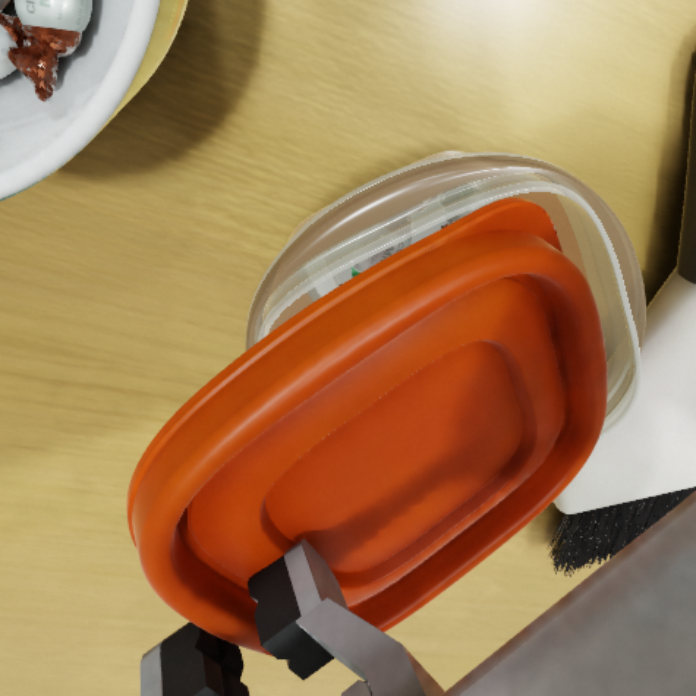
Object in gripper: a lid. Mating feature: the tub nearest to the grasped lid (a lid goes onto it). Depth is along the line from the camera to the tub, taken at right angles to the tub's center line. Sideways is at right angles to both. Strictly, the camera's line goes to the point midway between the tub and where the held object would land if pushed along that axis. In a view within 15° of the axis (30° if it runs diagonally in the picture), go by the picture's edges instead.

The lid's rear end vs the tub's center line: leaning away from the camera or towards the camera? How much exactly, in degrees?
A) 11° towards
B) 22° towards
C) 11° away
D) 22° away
C
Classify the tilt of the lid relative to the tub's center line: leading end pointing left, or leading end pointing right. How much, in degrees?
left, 16°
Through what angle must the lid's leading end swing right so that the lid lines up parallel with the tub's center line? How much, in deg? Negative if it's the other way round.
16
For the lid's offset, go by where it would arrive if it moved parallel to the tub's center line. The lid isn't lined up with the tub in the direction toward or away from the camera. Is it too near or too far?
Too near
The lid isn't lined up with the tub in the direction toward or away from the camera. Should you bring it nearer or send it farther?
Farther
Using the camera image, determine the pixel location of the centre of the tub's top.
[464, 379]
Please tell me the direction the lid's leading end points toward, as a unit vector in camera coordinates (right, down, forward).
[-0.44, -0.48, 0.76]
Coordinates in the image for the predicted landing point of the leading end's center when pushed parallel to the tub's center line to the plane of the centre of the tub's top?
[385, 379]
